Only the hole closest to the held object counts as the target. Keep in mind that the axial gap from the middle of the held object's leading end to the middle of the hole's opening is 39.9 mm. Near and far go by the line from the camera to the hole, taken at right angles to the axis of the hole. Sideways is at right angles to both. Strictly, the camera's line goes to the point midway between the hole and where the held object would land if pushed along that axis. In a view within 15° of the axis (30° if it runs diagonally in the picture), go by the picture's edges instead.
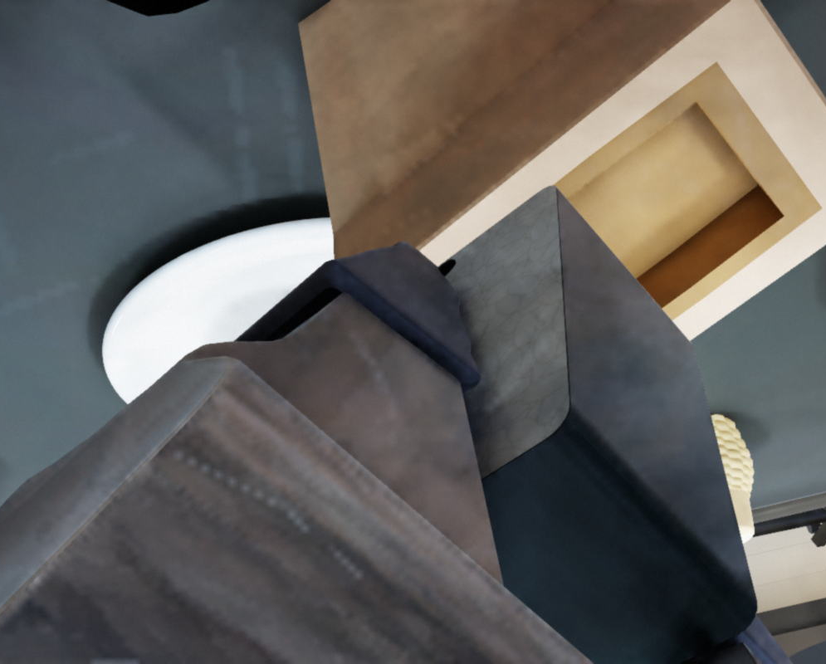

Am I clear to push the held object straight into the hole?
Not yet. Swing the held object's tail end 8.4 deg to the right and 4.5 deg further from the camera, pivoting on its leading end. Move the held object 2.09 cm to the right and 1.83 cm further from the camera. Then slide it straight in.
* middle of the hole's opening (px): [625, 248]
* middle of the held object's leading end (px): [473, 365]
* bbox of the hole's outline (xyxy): [464, 97, 786, 378]
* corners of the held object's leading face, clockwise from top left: [268, 391], [555, 179], [690, 336], [406, 517]
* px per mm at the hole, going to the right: 7.5
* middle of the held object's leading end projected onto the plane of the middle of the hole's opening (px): [434, 191]
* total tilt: 9.6 deg
